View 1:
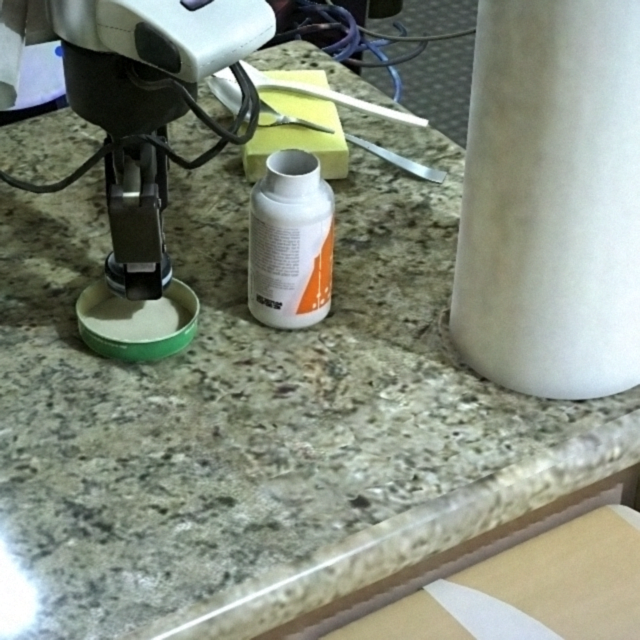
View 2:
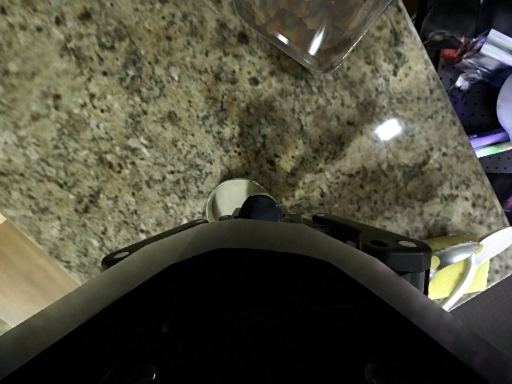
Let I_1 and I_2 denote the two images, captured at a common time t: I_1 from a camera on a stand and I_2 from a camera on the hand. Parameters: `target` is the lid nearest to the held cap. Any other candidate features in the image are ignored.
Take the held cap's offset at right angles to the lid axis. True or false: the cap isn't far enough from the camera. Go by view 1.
False
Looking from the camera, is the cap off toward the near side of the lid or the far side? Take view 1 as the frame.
Far side
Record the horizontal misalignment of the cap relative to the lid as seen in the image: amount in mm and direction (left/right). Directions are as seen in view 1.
1.0 mm right
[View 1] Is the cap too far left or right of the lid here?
right
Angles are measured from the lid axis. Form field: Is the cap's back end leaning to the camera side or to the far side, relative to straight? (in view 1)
The back end leans 4° to the camera side.
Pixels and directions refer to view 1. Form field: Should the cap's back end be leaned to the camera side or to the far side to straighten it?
The back end should be leaned 4° to the far side.
